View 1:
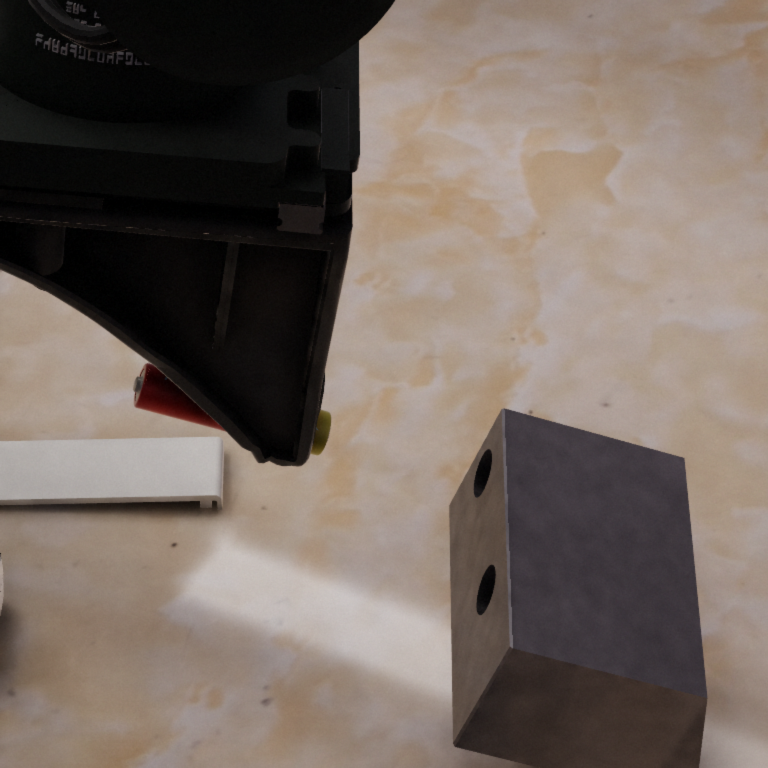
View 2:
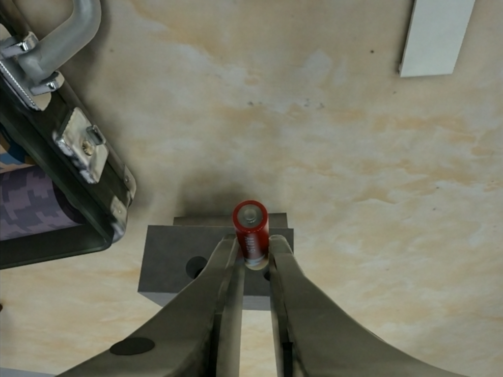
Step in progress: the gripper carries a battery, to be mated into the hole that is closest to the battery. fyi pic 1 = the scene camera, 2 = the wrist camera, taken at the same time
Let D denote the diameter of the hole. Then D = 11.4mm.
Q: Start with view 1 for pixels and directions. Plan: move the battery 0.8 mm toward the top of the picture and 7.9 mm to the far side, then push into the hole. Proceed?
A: Yes. It's already straight, so go ahead.
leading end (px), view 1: [325, 434]
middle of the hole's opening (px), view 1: [482, 473]
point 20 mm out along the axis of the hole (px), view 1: [400, 451]
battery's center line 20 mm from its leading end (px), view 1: [240, 411]
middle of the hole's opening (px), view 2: [273, 270]
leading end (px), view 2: [256, 257]
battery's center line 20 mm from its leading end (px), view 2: [253, 241]
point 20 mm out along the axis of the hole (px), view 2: [273, 258]
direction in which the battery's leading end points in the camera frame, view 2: [0.05, 0.43, 0.90]
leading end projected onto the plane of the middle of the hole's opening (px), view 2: [259, 279]
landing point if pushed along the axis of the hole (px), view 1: [491, 479]
